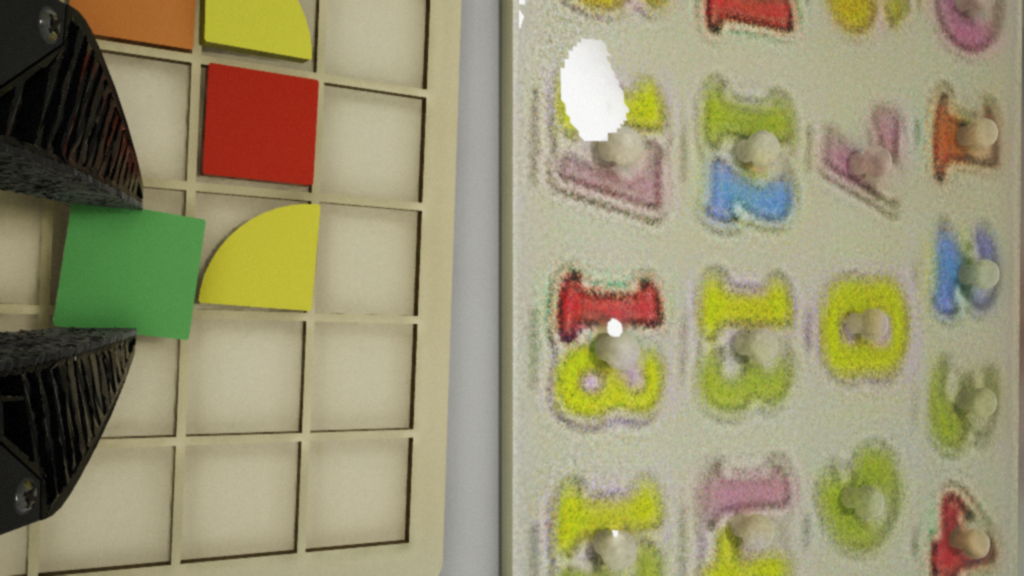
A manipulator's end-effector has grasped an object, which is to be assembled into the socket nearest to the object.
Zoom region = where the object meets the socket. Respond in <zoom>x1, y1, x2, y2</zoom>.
<zoom>0, 140, 350, 490</zoom>
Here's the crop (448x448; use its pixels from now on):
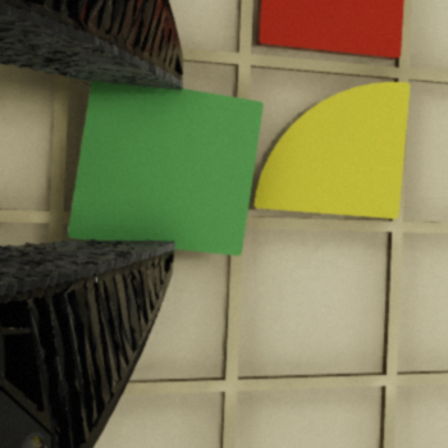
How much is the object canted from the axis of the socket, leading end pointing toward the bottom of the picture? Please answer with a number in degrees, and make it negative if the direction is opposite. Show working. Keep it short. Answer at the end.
Leading end at (166, 167)
10 mm back along its center line: (172, 167)
If it were straight, that would be at (171, 167)
The difference has a component of 0.1 px toward the top of the picture
At about 6.25 px/mm, that's 0.1 / 6.25 = 0.0 mm
Its tail end leans asin(0.0 / 10) = 0° that way
Final answer: 0
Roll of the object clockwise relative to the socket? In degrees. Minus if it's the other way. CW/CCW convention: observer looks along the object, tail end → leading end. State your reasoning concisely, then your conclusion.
Across its leading end, its midline runs from (154, 245) to (178, 90)
Matched to the socket, that would run from (162, 246) to (170, 89)
So it's rolled about 6° clockwise
Final answer: 6
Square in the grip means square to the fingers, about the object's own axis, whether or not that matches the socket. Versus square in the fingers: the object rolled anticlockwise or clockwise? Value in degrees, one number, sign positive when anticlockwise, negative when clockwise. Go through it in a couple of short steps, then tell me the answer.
Across its leading end, its midline runs from (154, 245) to (178, 90)
Square in the fingers, that would run from (162, 246) to (170, 89)
So it's rolled about 5° clockwise
Final answer: -5
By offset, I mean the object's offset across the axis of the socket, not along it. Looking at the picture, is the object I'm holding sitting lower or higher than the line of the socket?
lower
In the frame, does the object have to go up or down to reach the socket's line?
It has to go up in the frame.
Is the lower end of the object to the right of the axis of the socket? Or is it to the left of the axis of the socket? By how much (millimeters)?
1.0 mm right
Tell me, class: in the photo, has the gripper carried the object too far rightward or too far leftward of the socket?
It has carried it too far rightward.
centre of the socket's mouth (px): (153, 135)
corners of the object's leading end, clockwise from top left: (91, 75), (259, 103), (237, 254), (66, 236)
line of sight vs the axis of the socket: 4°
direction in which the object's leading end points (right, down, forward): [-0.47, -0.01, 0.88]
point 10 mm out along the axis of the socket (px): (157, 133)
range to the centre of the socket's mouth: 22.5 cm
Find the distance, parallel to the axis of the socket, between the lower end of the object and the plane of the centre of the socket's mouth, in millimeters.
Unclear from nearly end-on: roughly 10 to 34 mm. A look from the side would help.
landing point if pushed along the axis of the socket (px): (160, 168)
